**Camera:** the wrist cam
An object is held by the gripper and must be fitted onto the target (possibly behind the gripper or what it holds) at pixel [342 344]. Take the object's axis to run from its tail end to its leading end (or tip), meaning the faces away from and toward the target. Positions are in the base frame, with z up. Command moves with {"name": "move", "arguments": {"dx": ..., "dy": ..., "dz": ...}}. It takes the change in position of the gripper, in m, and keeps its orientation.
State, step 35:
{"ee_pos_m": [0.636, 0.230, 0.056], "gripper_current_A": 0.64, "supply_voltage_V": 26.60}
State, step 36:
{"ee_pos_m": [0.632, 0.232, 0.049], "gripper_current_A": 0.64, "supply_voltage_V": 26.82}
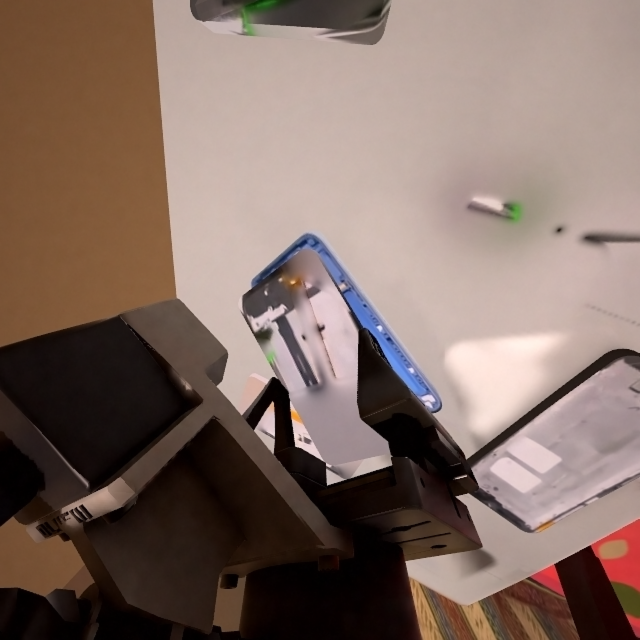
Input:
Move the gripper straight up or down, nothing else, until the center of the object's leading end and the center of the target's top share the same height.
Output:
{"name": "move", "arguments": {"dx": 0.000, "dy": 0.000, "dz": -0.035}}
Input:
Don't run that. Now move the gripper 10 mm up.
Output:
{"name": "move", "arguments": {"dx": 0.000, "dy": 0.000, "dz": 0.010}}
